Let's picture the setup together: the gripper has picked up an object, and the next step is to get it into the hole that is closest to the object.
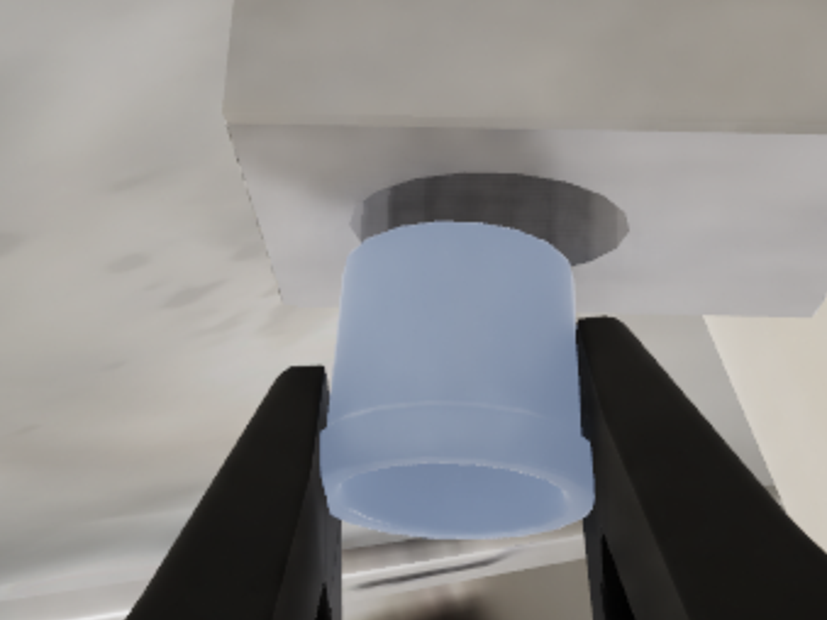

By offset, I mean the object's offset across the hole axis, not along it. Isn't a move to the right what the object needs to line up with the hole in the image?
Yes
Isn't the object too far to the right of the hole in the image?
No
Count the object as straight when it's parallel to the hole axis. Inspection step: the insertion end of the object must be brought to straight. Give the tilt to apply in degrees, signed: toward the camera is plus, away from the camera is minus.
4°
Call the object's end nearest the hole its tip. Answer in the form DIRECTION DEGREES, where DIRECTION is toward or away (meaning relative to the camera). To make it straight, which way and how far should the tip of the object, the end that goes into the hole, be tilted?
toward 4
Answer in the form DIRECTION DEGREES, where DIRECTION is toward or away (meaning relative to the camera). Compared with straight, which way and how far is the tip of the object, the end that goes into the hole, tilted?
away 4
